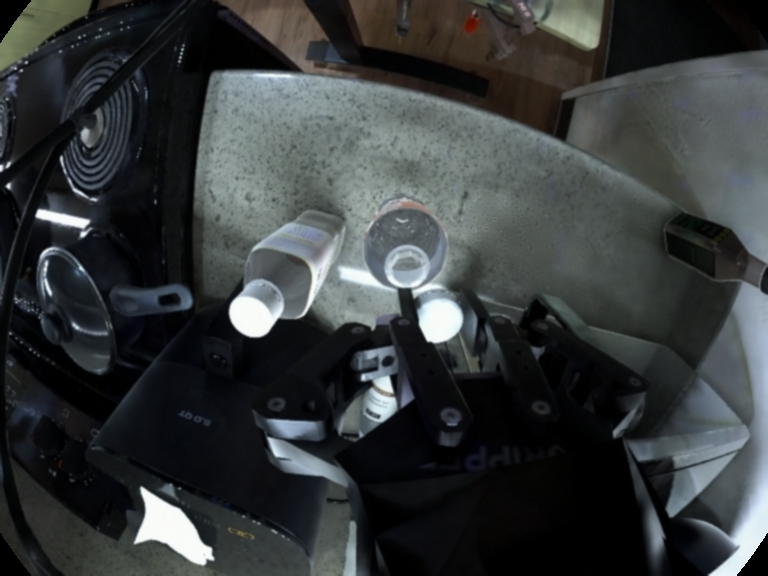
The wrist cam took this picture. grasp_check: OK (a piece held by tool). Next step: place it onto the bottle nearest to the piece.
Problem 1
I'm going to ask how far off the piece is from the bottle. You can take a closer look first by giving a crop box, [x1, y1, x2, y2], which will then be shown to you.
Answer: [370, 230, 510, 370]
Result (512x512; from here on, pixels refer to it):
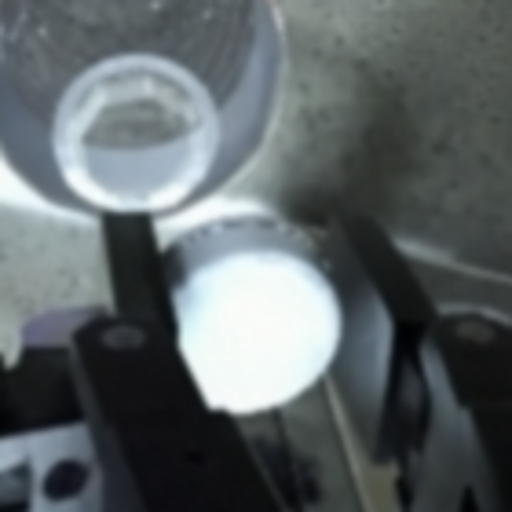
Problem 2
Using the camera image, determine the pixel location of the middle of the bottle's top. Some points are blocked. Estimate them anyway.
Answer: [138, 154]
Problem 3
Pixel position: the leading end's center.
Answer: [236, 296]
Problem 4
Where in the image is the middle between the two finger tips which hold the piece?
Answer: [233, 271]
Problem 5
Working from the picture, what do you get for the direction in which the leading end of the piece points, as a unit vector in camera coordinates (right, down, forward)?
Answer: [-0.03, -0.44, 0.90]
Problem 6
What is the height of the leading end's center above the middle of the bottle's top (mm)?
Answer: 28.5
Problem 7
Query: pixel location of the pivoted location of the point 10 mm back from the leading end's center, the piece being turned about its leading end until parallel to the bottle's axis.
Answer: [244, 329]
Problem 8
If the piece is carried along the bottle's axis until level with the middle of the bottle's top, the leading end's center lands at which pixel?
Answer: [216, 218]
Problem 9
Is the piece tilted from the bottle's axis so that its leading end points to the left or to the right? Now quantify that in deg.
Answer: 3° left
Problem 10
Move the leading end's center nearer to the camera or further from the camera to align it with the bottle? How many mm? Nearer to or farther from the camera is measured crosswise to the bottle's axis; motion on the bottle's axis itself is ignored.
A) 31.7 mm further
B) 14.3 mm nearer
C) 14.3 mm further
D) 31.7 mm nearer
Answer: B
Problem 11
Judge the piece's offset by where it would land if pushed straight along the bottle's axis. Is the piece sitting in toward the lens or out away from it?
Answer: out
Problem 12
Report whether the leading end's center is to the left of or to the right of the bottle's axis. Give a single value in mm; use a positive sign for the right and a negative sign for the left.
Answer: 11.0
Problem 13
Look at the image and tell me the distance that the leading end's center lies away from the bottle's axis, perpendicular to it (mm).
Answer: 18.0
